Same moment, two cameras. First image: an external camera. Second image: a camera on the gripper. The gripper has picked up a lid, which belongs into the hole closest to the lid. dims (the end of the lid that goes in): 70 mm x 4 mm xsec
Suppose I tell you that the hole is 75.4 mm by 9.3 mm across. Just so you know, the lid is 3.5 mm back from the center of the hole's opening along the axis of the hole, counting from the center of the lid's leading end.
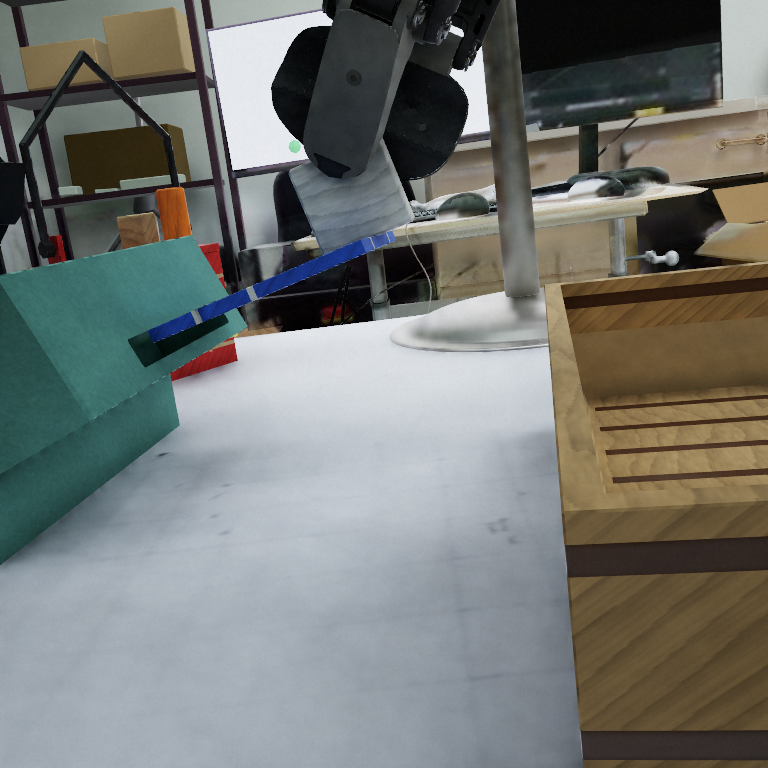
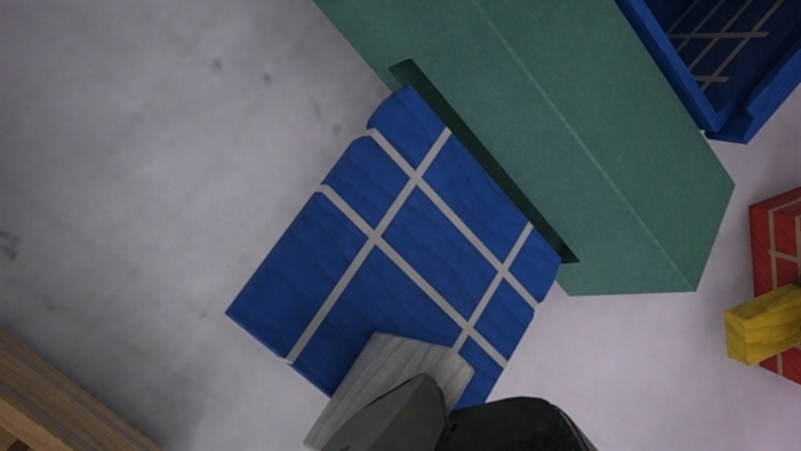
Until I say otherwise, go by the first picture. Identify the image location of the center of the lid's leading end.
[190, 320]

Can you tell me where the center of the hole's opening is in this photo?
[184, 329]

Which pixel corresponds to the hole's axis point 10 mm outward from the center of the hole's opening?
[209, 315]

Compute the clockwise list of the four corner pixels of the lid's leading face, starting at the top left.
[146, 330], [220, 302], [224, 313], [152, 343]

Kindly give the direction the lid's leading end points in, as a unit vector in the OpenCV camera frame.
[-0.91, 0.35, 0.20]

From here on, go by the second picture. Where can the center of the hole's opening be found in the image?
[489, 170]

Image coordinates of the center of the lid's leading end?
[487, 178]

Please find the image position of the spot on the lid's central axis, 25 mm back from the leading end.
[437, 255]

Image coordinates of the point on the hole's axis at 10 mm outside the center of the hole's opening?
[473, 199]

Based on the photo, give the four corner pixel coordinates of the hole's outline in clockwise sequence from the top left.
[386, 67], [410, 57], [581, 262], [555, 264]

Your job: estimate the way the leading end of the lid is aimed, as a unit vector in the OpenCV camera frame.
[0.53, -0.77, 0.36]

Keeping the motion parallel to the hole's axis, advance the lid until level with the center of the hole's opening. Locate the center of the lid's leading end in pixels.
[492, 168]

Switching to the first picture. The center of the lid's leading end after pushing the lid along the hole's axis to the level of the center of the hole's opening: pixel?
[181, 326]

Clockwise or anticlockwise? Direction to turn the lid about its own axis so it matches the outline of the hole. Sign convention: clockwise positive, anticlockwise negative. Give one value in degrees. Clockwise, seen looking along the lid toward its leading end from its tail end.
-1

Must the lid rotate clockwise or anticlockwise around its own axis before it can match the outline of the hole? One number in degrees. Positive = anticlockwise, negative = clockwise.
1

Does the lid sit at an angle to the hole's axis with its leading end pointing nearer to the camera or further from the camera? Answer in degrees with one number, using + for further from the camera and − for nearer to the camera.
-1

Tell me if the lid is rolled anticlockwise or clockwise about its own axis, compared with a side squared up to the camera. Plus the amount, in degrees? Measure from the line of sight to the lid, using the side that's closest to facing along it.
0°

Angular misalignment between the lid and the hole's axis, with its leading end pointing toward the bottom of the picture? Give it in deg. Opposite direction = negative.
-7

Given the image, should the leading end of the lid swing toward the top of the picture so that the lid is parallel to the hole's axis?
No

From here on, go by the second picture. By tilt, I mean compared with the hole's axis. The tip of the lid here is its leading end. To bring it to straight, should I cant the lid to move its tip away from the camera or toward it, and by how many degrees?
Tip away from the camera, 7°

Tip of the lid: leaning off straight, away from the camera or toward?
Toward

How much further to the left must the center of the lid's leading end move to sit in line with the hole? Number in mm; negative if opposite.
0
